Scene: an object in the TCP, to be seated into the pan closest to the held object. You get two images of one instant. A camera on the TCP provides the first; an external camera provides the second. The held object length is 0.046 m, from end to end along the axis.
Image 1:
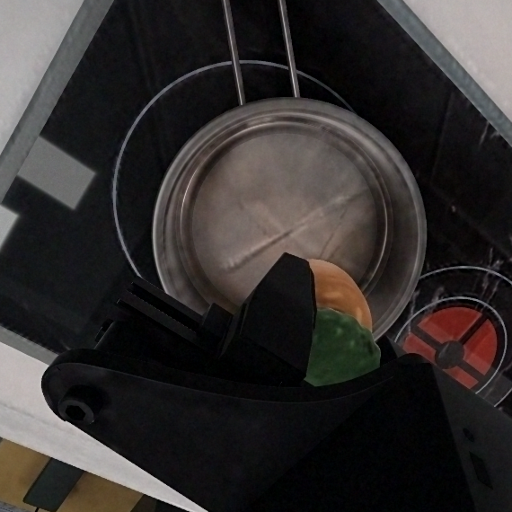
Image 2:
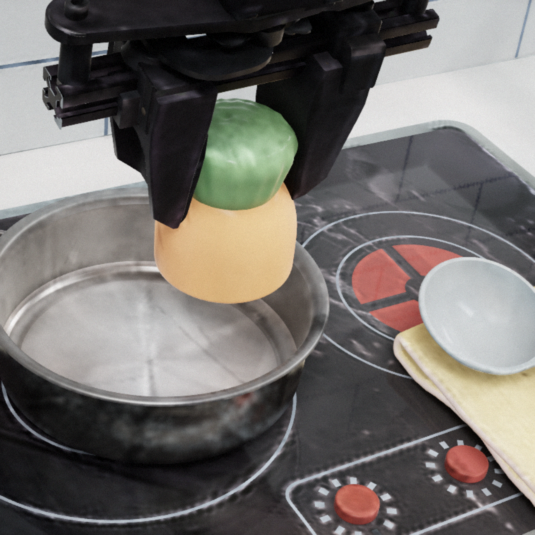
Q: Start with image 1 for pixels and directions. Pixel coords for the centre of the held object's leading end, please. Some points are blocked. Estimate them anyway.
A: (310, 312)
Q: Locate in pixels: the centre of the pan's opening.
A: (294, 250)
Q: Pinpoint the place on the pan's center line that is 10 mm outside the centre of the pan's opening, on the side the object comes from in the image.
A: (297, 258)
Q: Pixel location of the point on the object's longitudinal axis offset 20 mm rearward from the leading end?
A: (316, 336)
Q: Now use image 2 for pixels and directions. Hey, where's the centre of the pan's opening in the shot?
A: (155, 287)
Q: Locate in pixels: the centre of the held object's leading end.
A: (223, 259)
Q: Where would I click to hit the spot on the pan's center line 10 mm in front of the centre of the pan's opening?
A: (157, 258)
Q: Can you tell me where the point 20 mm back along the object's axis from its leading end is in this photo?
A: (228, 199)
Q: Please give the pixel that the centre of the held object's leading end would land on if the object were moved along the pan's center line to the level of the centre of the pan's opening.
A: (218, 300)
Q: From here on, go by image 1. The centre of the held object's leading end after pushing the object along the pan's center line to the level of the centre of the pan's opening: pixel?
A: (304, 297)
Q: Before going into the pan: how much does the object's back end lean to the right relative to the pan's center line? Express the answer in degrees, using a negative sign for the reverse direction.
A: -3
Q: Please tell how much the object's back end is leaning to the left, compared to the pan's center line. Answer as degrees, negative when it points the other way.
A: 3
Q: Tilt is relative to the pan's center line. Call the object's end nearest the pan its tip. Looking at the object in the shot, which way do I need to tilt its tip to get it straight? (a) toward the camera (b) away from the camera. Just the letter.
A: a
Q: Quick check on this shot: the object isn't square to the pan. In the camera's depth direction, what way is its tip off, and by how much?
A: Away from the camera, 2°
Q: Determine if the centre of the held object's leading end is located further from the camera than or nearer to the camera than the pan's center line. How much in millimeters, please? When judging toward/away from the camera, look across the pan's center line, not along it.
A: 17.9 mm further
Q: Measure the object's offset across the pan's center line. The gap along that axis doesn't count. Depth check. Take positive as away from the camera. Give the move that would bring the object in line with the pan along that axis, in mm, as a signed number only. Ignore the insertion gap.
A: -17.9
